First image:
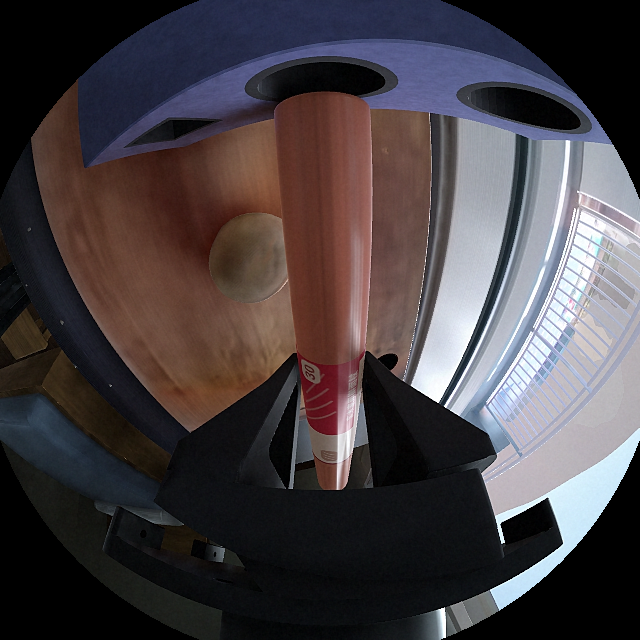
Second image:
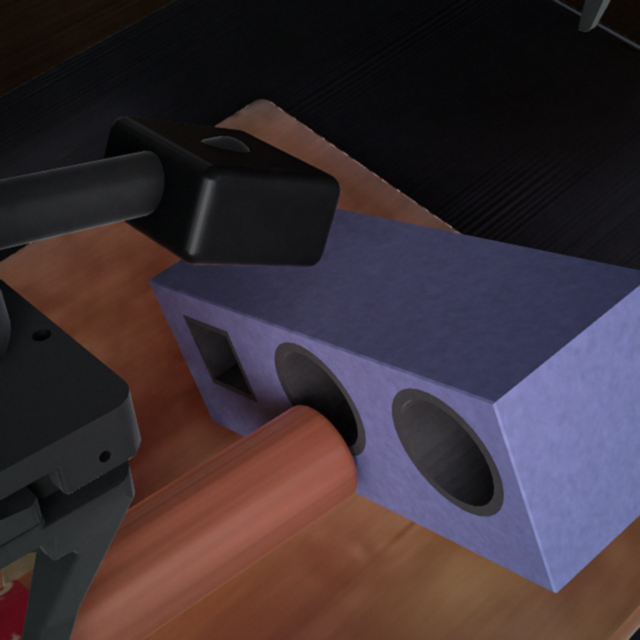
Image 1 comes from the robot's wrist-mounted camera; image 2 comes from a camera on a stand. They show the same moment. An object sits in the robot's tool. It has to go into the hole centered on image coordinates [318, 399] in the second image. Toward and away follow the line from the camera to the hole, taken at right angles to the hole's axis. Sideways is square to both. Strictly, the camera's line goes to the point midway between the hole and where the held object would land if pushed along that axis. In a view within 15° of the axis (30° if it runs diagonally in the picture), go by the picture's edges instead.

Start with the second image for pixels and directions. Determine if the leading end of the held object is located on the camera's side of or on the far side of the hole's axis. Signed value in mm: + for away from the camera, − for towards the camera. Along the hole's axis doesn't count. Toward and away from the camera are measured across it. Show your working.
The second image: leading end at [325, 449], hole at [318, 399]
The first image: leading end at [321, 105], hole at [321, 84]
Let g be the gap along the axis, d the offset away from the second image's camera, and s the offset downward in the second image
s ≈ 12.5 mm
In the second image it looks 7.2 mm out along the axis: 0.92 g + 0.39 d - 0.01 s = 7.2
In the first image it looks -0.5 mm across the axis (right is positive): -0.67 d + 0.74 s = -0.5
Solving: g = 1.8 mm, d = 14.6 mm
=> 14.6

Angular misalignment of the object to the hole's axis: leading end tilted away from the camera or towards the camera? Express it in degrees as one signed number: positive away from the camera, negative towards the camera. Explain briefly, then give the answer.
If it were straight, the object would be seen about 68° from end-on
It's seen about 65° from end-on
Its rear end leans 68 - 65 = 3° towards the camera, so its leading end points away from the camera
=> 3

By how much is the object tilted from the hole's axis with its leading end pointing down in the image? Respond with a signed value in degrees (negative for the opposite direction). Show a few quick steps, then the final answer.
Leading end at [325, 449]
50 mm back along its center line: [185, 541]
If it were straight, that would be at [190, 552]
The difference has a component of 12.6 px up in the image
At about 3.67 px/mm, that's 12.6 / 3.67 = 3.4 mm
Its rear end leans asin(3.4 / 50) = 4° that way, so its leading end points down in the image
=> 4
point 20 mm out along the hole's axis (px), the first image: [326, 152]
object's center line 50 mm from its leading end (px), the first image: [327, 242]
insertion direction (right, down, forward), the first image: [-0.06, -0.79, -0.61]
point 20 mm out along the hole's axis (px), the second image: [265, 439]
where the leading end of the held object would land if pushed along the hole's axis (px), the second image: [329, 446]
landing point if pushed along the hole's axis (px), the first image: [321, 101]

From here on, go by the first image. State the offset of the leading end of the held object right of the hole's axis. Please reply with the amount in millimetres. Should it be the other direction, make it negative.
-0.4
